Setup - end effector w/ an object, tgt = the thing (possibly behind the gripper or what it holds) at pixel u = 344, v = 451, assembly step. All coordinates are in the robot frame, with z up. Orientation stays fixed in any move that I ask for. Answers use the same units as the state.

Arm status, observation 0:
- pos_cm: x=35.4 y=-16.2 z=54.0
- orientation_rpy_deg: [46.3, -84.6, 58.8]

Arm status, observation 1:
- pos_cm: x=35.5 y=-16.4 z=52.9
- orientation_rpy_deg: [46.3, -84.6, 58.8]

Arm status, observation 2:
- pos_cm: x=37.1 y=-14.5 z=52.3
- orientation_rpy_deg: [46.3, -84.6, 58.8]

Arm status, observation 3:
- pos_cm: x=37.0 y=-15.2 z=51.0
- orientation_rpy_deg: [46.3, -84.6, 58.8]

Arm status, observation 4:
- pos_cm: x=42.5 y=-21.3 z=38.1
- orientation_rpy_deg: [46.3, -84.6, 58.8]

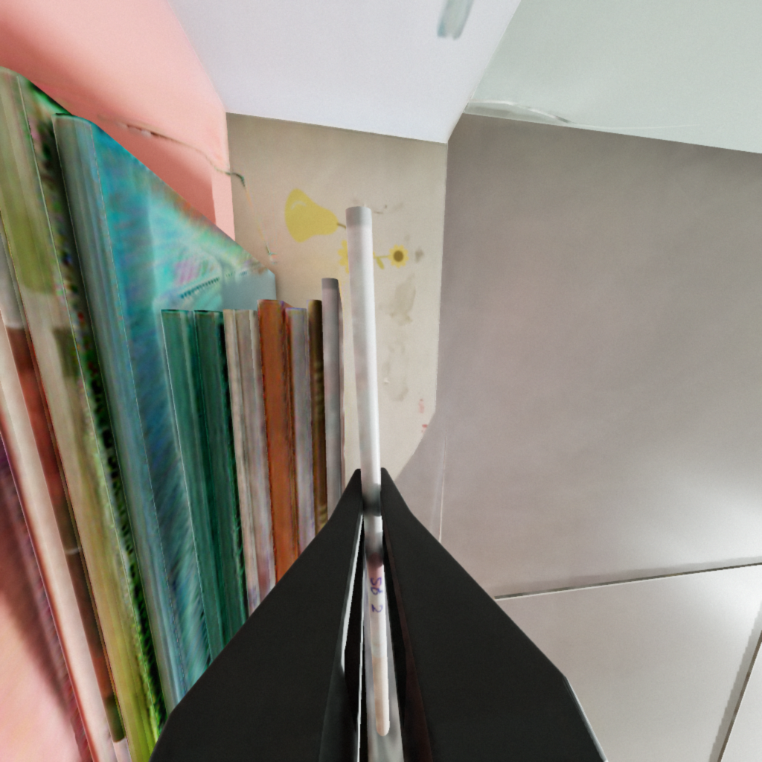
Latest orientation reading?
[46.3, -84.6, 58.8]
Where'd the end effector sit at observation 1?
x=35.5 y=-16.4 z=52.9
